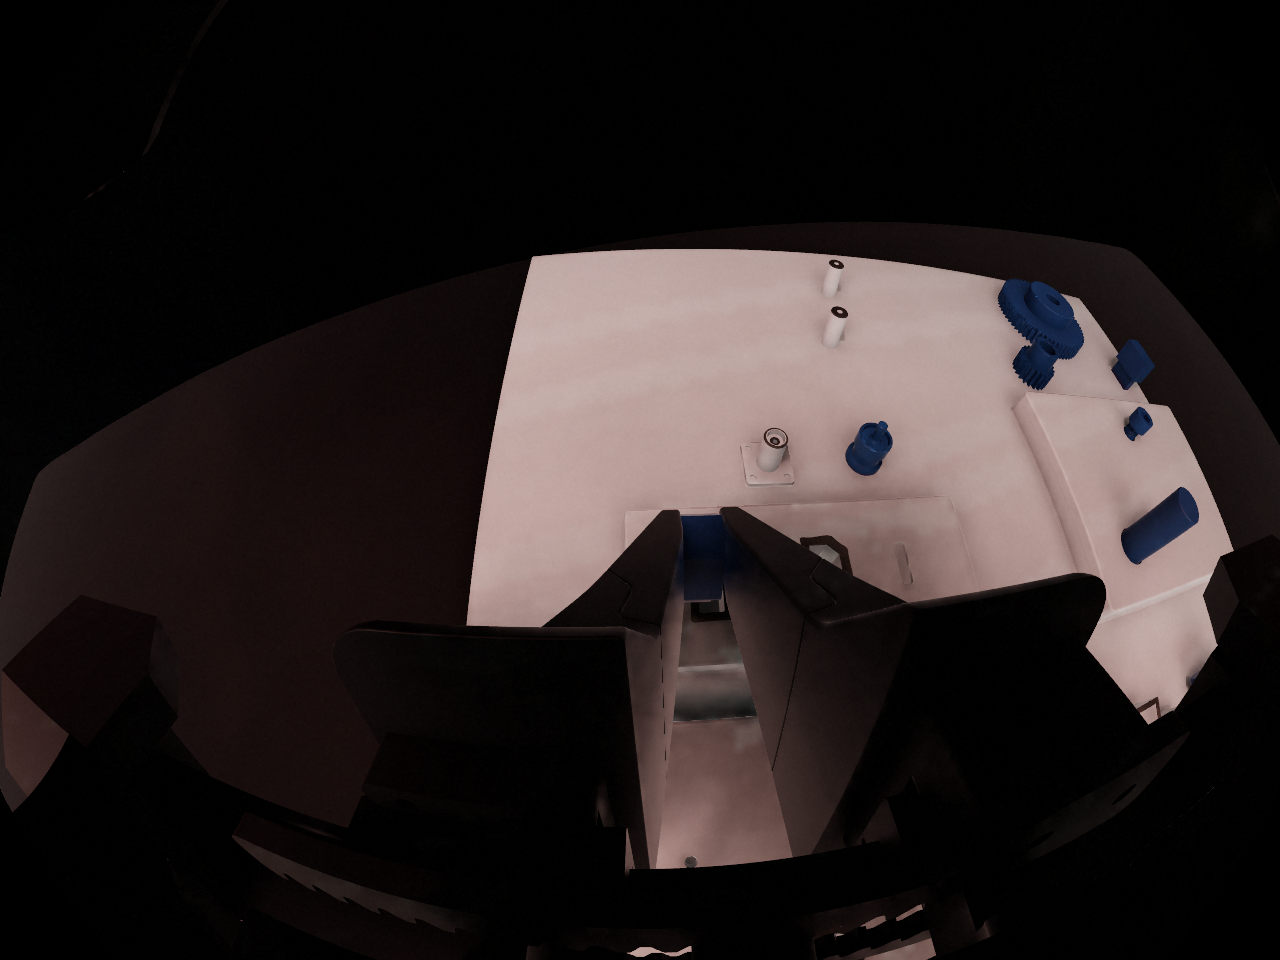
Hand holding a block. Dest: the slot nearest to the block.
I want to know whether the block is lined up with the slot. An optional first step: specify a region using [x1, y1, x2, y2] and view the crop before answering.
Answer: [600, 480, 810, 690]
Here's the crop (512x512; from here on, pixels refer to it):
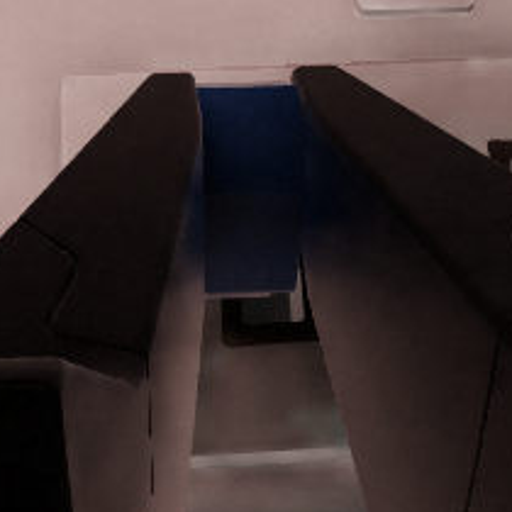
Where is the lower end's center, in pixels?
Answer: x=234, y=213
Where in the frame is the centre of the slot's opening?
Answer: x=267, y=245
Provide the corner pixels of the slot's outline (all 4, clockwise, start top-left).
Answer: x=231, y=172, x=291, y=170, x=305, y=321, x=242, y=324
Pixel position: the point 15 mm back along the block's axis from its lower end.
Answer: x=243, y=174
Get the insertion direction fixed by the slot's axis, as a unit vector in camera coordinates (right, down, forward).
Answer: [0.02, 0.52, 0.86]
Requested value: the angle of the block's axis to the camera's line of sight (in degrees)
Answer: 14.7
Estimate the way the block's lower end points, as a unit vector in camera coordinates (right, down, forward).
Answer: [0.05, 0.42, 0.91]
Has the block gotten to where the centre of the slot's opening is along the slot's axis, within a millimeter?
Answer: No
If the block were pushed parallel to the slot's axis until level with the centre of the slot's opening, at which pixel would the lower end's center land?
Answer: x=223, y=264
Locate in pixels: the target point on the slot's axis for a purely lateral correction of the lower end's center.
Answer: x=284, y=193
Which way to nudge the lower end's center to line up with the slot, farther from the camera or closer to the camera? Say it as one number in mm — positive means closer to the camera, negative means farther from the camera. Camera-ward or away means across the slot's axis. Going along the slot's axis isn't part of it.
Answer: -3.7
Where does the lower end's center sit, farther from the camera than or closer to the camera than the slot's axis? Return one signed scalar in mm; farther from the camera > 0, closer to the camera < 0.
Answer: -3.7
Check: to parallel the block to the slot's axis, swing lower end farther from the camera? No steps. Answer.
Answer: No
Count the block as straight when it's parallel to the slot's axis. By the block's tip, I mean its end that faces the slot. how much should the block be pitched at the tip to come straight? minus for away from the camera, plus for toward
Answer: +6.7°
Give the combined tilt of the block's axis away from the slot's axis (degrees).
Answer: 6.7
